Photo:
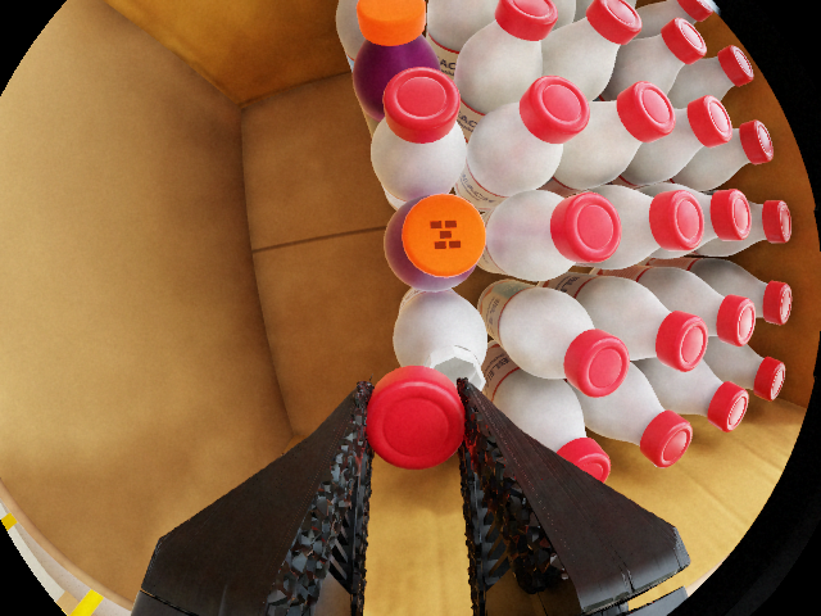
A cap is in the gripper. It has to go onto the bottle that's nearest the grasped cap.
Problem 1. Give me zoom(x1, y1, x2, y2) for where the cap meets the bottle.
zoom(270, 270, 530, 530)
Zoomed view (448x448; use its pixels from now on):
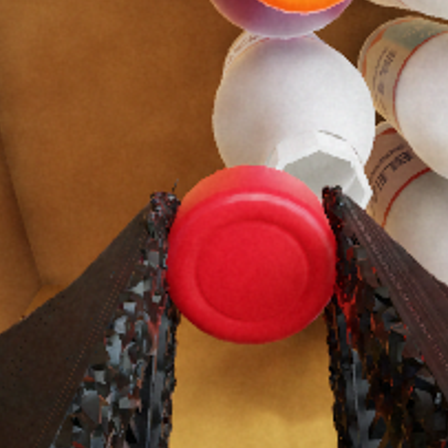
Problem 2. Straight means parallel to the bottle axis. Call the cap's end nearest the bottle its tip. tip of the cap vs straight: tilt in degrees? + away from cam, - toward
+6°
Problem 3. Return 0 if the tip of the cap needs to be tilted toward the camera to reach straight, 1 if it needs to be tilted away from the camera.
0
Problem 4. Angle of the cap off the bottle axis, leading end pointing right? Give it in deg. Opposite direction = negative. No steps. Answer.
-1
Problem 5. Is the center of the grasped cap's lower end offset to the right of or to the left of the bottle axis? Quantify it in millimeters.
15 mm left
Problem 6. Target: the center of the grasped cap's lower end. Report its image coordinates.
[250, 241]
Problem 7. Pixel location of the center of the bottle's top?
[318, 195]
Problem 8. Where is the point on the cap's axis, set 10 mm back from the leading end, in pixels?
[251, 263]
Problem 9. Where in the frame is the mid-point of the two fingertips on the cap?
[250, 218]
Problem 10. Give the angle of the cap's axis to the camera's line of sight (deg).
22
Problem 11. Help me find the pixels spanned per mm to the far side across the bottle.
4.1
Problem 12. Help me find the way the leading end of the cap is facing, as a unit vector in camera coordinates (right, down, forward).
[0.00, -0.06, 1.00]
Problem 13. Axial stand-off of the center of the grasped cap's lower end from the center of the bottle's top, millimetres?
21 mm
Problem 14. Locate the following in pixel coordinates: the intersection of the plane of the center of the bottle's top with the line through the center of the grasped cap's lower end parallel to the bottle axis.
[249, 197]
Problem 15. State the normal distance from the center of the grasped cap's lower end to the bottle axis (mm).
15
